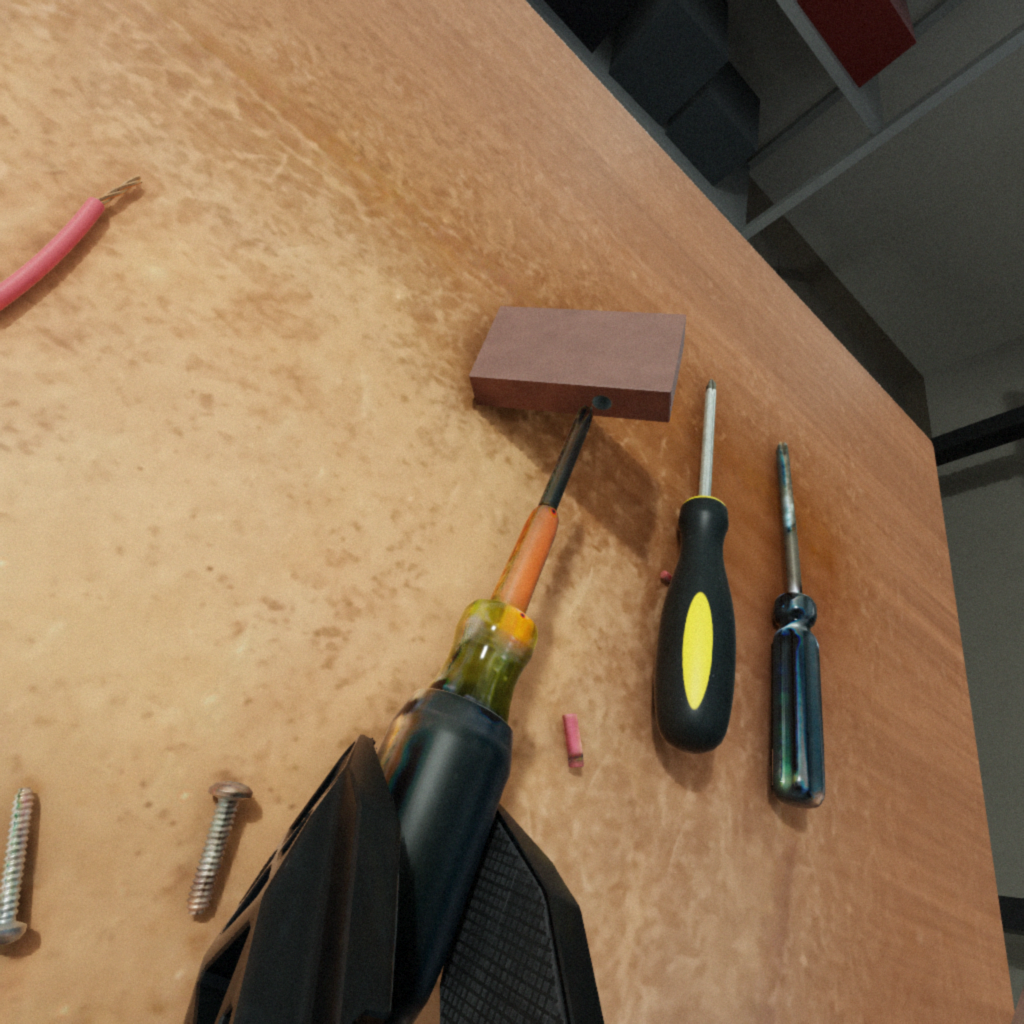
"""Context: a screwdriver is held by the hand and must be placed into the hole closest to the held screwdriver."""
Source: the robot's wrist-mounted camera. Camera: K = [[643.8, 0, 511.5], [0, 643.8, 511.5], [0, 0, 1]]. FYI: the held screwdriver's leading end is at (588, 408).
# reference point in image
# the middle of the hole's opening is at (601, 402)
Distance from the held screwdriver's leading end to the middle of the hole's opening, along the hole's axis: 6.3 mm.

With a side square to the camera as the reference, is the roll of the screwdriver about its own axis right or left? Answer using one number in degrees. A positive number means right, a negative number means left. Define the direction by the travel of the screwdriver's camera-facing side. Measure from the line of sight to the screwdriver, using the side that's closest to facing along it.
-19

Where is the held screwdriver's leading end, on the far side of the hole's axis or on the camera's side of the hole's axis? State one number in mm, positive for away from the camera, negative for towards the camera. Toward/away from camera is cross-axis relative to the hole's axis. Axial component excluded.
-3.0

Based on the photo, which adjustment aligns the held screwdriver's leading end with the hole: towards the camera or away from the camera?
Away
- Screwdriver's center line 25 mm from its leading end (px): (560, 474)

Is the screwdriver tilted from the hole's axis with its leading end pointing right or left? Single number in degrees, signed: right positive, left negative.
+5

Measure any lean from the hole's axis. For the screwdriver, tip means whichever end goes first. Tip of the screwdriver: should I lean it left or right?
Left.
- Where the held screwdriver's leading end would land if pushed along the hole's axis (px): (592, 392)
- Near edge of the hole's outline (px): (603, 396)
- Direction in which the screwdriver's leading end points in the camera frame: [0.35, -0.77, 0.53]
